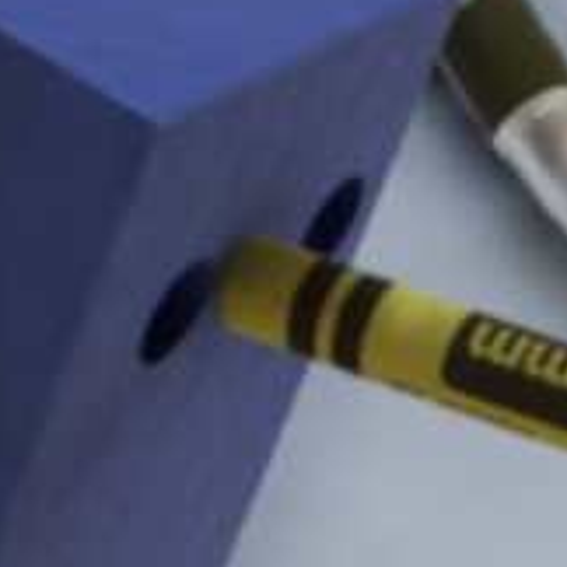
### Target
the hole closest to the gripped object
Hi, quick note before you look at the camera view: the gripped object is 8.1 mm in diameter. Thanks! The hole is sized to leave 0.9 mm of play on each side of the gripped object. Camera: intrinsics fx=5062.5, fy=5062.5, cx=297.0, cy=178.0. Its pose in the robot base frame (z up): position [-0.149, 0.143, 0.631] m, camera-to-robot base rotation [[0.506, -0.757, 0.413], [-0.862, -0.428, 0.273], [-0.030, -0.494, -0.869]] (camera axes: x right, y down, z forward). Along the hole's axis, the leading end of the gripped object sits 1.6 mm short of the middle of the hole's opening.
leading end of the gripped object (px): [243, 281]
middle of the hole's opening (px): [176, 312]
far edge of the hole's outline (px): [193, 321]
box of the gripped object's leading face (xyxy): [218, 233, 267, 328]
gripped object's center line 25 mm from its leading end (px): [521, 380]
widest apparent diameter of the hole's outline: 125 px
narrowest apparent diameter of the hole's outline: 39 px
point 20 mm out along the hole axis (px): [383, 439]
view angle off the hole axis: 72 deg
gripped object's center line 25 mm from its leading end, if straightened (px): [500, 438]
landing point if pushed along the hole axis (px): [227, 271]
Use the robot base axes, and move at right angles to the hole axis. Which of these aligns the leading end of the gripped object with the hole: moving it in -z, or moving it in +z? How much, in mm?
+z, 3.4 mm
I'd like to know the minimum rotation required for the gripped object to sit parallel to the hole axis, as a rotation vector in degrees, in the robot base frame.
[8, -1, -8]
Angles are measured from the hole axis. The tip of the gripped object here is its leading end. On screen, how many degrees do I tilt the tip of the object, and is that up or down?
11°, up
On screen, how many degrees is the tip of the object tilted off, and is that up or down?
11°, down
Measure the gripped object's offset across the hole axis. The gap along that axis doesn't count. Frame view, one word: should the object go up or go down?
down
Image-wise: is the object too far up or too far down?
Too far up
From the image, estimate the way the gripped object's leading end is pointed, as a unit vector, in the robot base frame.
[-0.06, 0.99, -0.14]
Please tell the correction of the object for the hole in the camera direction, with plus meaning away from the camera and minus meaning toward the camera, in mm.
-5.7 mm
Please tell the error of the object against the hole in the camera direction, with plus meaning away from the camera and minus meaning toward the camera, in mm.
+5.7 mm
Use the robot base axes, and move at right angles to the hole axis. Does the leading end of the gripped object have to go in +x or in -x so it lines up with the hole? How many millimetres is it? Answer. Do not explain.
-x, 6.7 mm
